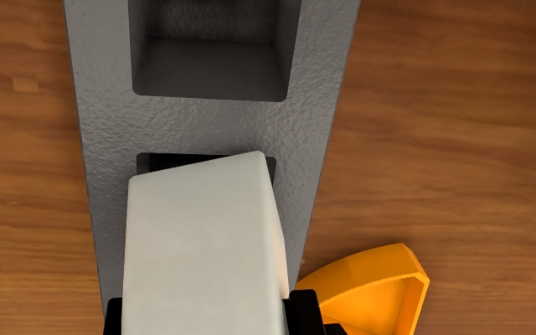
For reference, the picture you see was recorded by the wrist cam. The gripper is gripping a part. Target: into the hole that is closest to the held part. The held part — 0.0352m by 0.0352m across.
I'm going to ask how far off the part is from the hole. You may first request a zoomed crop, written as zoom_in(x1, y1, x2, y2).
zoom_in(100, 85, 350, 335)
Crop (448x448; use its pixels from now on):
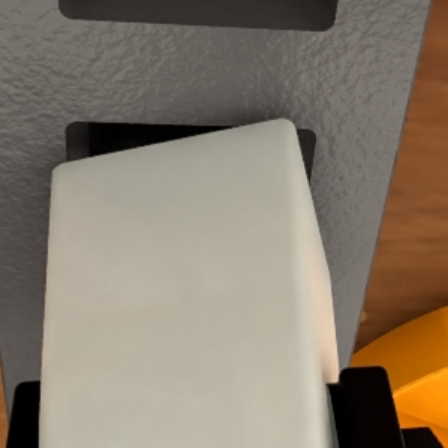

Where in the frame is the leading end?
[200, 224]

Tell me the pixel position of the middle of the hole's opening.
[188, 218]

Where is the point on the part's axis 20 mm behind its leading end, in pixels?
[203, 325]

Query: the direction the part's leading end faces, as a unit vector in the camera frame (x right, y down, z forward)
[-0.10, -0.63, 0.77]

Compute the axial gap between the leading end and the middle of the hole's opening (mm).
1.4

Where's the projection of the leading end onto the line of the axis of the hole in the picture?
[188, 224]

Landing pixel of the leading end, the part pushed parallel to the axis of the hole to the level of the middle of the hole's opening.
[200, 218]

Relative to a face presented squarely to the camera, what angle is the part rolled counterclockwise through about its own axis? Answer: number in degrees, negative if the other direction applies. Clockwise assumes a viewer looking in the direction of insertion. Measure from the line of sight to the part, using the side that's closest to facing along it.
13

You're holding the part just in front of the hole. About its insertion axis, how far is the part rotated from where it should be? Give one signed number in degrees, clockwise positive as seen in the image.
-17°

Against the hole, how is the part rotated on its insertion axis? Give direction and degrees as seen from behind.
Anticlockwise 17°
